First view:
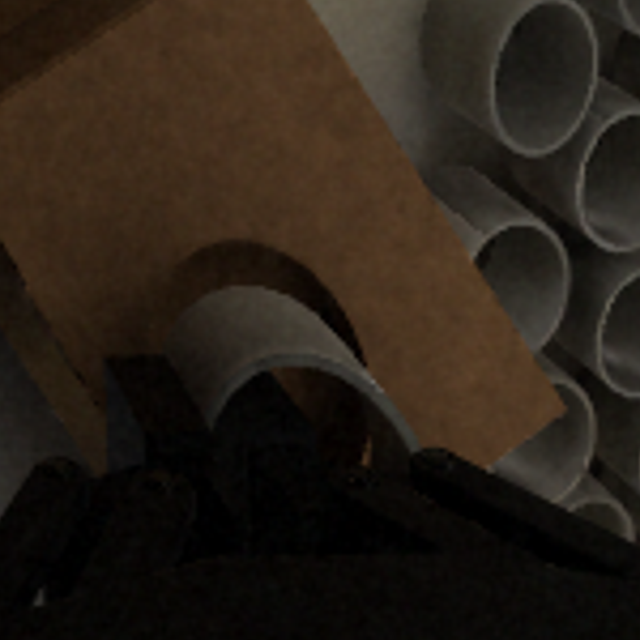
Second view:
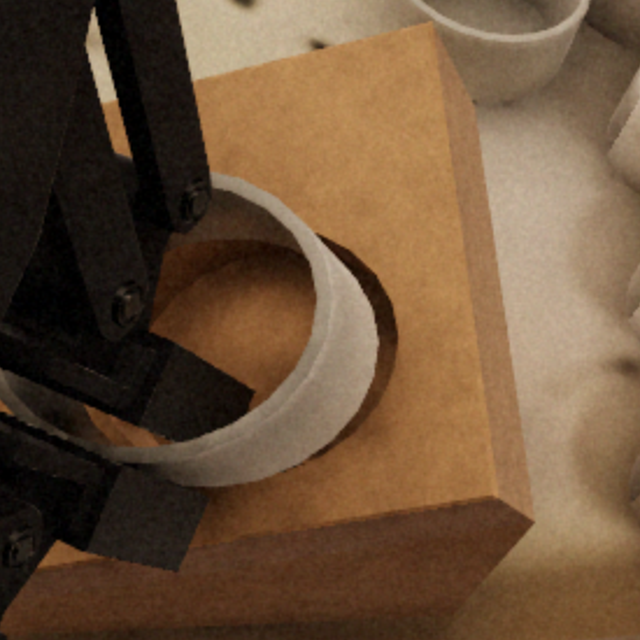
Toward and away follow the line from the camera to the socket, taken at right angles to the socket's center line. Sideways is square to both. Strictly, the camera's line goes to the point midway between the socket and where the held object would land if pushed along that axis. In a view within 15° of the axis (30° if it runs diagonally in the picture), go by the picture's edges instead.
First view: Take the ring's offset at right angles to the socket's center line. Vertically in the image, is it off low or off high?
Low
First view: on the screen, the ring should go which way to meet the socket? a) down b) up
b
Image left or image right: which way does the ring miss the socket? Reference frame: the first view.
Image left
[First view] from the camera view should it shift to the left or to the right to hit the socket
to the right
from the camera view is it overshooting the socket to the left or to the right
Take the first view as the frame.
to the left
